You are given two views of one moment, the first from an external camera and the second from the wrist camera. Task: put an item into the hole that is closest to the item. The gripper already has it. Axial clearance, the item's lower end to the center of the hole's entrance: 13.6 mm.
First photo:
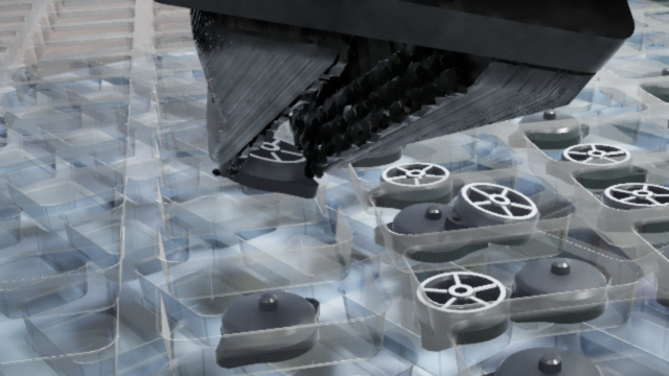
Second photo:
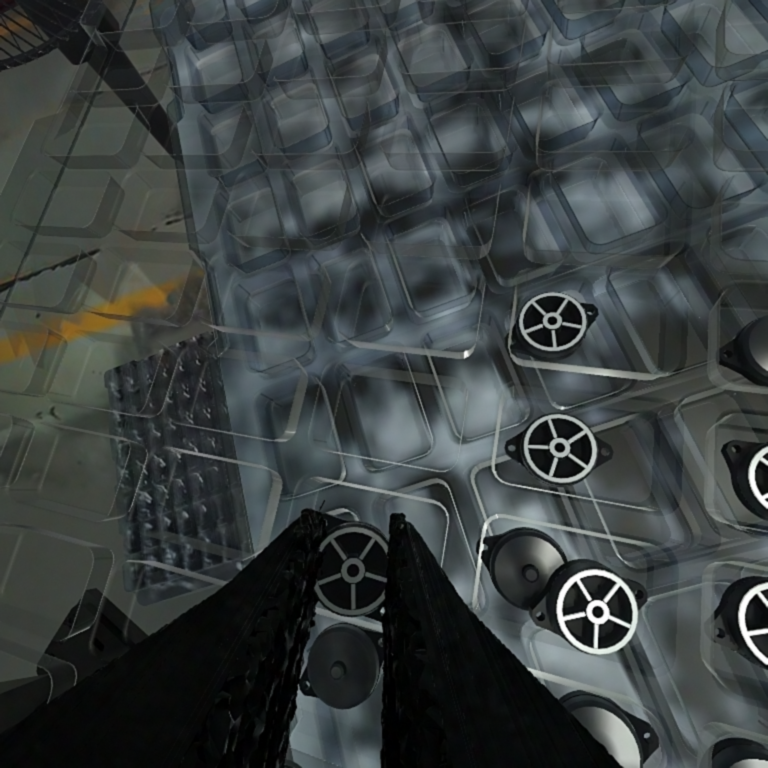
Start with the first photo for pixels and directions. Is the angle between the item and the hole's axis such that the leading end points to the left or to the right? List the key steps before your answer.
Leading end at (261, 175)
10 mm back along its center line: (272, 131)
If it were straight, that would be at (258, 130)
The difference has a component of 13.3 px to the right
At about 4.78 px/mm, that's 13.3 / 4.78 = 2.8 mm
Its back end leans asin(2.8 / 10) = 16° that way, so its leading end points to the left
So: Left
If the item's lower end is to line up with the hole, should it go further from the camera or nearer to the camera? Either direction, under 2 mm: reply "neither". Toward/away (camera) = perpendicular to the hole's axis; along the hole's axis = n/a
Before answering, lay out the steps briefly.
The first photo: leading end at (261, 175), hole at (253, 226)
The second photo: leading end at (353, 564), hole at (363, 538)
Let g be the gap along the axis, d the offset away from the first photo's camera, and s the offset to the right in the first photo
s ≈ 2.8 mm
In the first photo it looks 10.8 mm out along the axis: 0.92 g + 0.39 d = 10.8
In the second photo it looks 5.0 mm across the axis (down is positive): -0.89 d + 0.46 s = 5.0
Solving: g = 13.5 mm, d = -4.2 mm
So: Further
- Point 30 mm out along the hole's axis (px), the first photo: (242, 96)
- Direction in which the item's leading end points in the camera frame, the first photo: [-0.23, 0.92, 0.32]
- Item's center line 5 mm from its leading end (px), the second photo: (353, 569)
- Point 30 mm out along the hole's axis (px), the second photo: (322, 547)
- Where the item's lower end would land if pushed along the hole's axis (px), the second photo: (368, 558)
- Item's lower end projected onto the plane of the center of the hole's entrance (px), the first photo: (266, 233)
